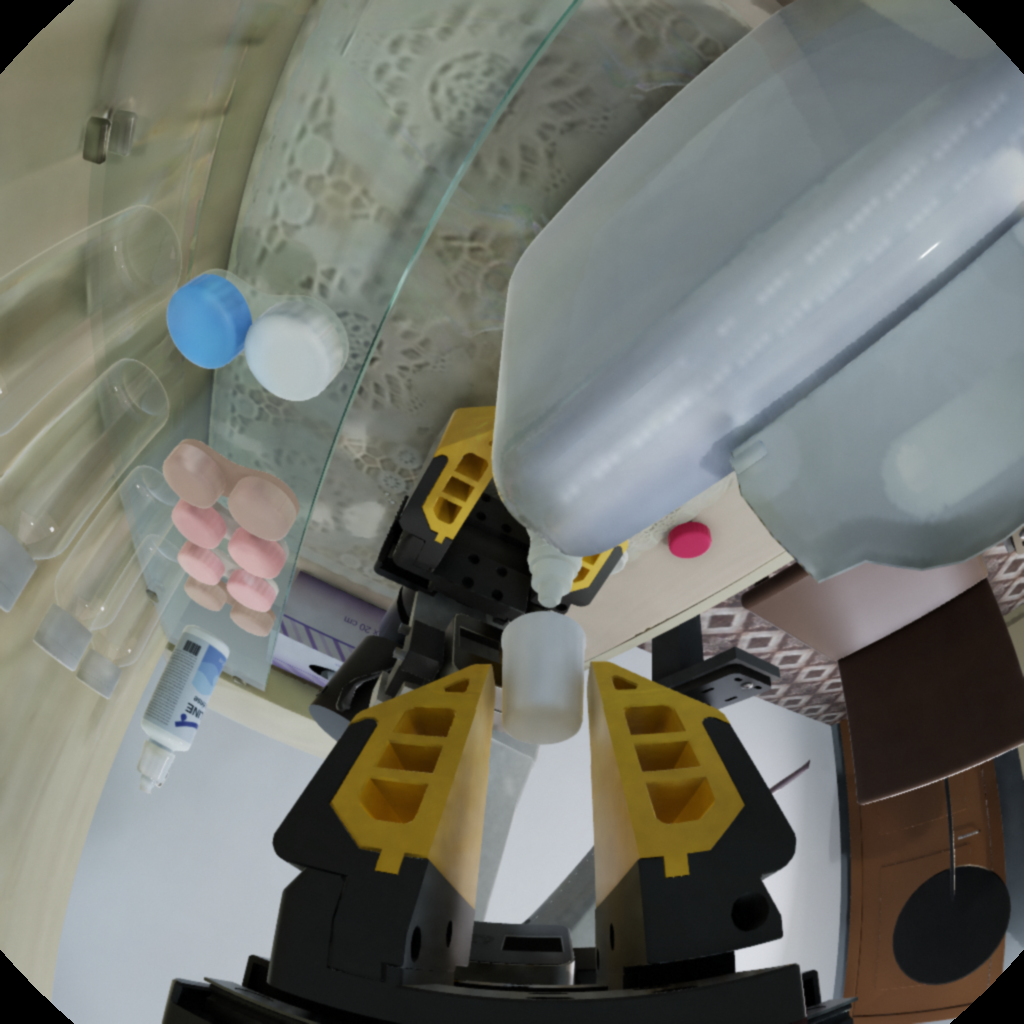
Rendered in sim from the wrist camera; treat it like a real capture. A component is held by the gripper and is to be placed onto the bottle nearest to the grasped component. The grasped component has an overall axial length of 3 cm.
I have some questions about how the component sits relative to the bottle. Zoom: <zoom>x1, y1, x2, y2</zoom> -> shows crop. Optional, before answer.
<zoom>470, 570, 640, 740</zoom>
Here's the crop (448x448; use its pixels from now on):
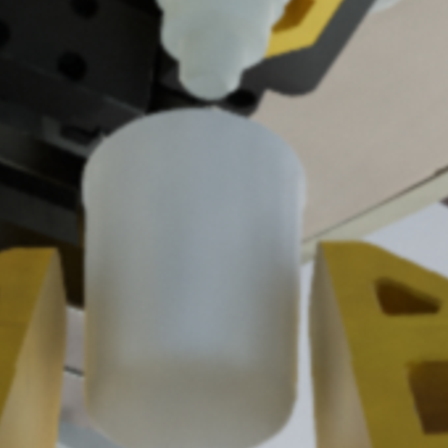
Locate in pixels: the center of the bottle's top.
(207, 88)
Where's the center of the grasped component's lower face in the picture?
(194, 186)
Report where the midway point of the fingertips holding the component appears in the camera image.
(192, 287)
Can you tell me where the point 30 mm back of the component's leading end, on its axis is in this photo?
(189, 413)
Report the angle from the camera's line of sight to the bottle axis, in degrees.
58°
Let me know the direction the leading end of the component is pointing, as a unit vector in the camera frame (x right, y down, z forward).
[0.06, -0.52, 0.85]
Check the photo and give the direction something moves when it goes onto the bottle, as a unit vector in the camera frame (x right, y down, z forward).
[0.15, -0.72, 0.67]
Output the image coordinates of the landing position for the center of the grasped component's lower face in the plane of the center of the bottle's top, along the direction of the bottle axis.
(206, 90)
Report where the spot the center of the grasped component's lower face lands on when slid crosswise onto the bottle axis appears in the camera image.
(195, 183)
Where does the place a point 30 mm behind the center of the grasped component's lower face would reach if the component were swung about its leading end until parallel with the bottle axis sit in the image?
(158, 443)
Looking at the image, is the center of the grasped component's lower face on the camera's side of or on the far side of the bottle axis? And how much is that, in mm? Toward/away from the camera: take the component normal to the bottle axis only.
Far side, 0.5 mm
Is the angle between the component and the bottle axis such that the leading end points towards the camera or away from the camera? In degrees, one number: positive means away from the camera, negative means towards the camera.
+16
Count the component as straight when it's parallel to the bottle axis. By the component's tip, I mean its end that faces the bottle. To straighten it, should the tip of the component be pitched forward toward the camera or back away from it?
The tip should be pitched forward toward the camera.
